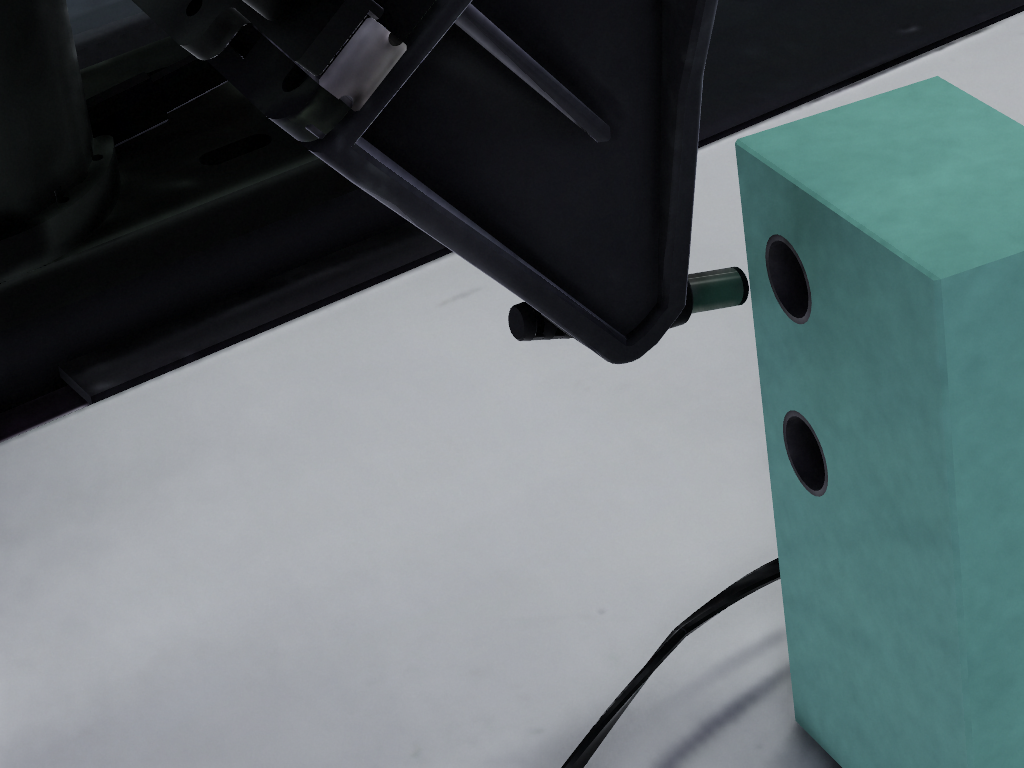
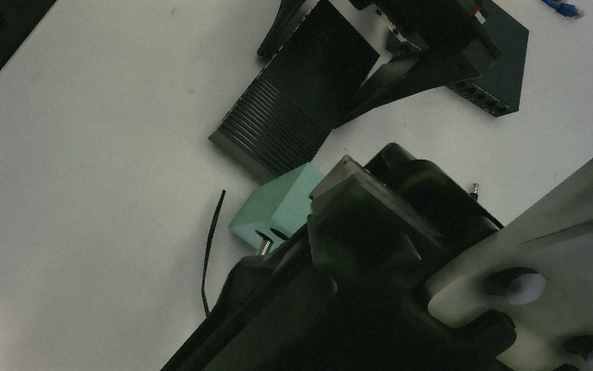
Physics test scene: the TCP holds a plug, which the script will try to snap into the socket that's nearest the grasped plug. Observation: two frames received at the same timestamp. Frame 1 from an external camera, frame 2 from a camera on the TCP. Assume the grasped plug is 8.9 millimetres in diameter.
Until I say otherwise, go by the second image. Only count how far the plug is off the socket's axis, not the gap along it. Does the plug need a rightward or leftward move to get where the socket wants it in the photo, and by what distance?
Rightward, 3.9 mm
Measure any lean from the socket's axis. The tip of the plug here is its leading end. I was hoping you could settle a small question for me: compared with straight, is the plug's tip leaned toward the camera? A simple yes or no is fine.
No
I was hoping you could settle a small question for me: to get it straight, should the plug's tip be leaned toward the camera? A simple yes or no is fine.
Yes
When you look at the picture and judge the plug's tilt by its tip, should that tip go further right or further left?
The tip should go further right.
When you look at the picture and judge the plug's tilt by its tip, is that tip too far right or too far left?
The tip is too far left.
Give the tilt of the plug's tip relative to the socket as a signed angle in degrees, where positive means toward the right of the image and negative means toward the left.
-8°
